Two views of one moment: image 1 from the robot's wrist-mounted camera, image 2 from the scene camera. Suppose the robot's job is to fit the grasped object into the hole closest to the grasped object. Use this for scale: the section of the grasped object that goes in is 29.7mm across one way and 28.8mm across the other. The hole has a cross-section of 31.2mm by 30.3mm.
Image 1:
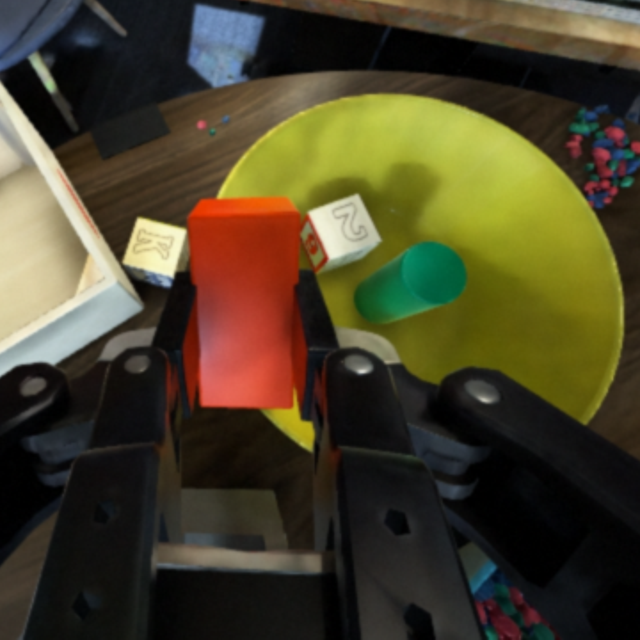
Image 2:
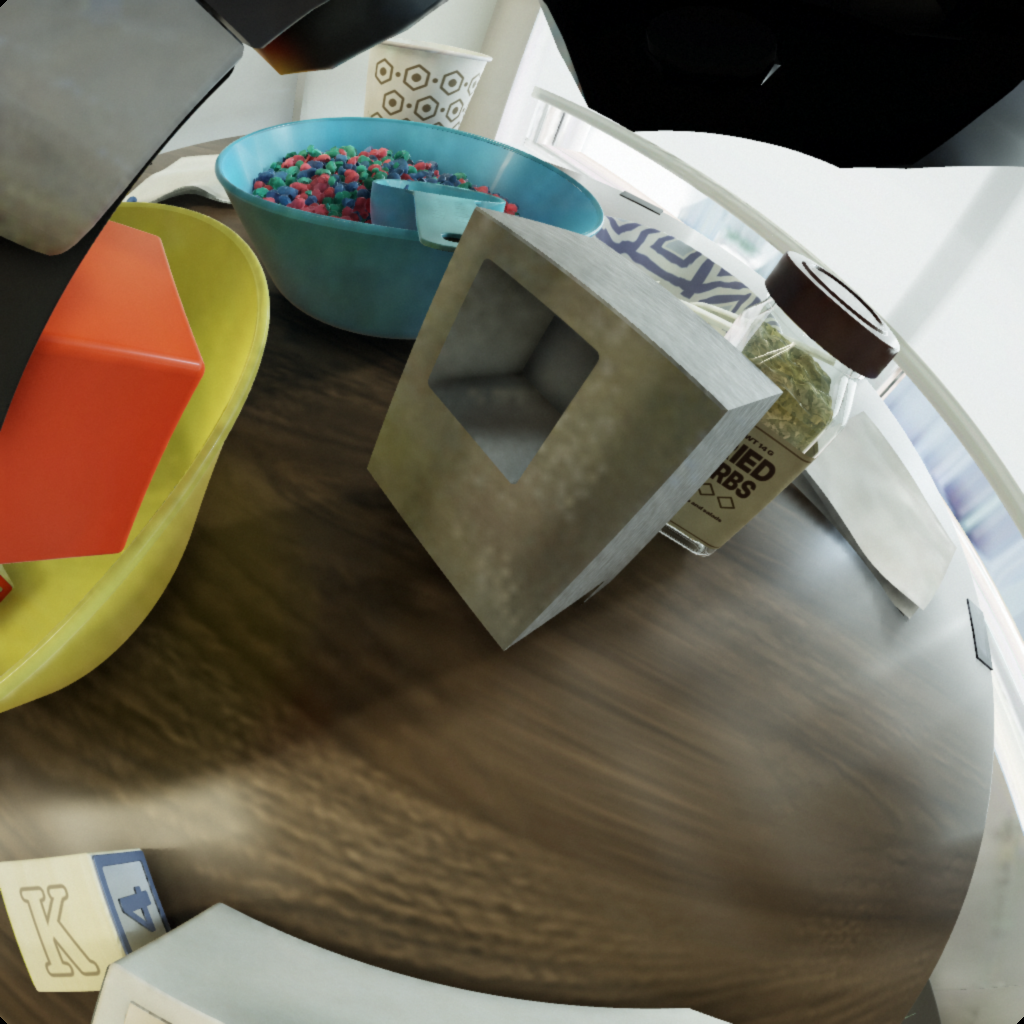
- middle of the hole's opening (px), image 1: [223, 561]
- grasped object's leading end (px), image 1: [246, 381]
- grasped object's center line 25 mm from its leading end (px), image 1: [245, 315]
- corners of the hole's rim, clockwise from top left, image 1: [182, 532], [263, 534], [274, 599], [171, 597]
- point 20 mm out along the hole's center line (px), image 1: [223, 500]
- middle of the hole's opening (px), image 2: [499, 370]
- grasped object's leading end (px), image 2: [132, 389]
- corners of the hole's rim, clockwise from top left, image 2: [485, 256], [602, 354], [514, 486], [425, 385]
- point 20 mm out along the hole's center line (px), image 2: [412, 380]
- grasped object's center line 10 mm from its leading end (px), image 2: [61, 380]
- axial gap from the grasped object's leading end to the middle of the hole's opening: 60 mm
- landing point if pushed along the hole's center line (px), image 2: [475, 345]
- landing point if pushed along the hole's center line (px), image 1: [245, 562]
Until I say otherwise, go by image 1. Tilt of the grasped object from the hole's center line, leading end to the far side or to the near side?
far side
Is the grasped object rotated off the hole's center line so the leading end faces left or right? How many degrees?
right, 1°
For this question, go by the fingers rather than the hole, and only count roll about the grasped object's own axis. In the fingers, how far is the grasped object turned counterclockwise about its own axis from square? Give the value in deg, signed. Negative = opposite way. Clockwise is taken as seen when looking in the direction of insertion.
-1
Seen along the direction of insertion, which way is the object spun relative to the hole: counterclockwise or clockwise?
It's spun clockwise.
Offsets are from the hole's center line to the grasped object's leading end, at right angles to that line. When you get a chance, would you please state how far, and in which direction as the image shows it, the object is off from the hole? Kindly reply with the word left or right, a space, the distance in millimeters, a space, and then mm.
right 8 mm
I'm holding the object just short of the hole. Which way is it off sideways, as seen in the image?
Right.
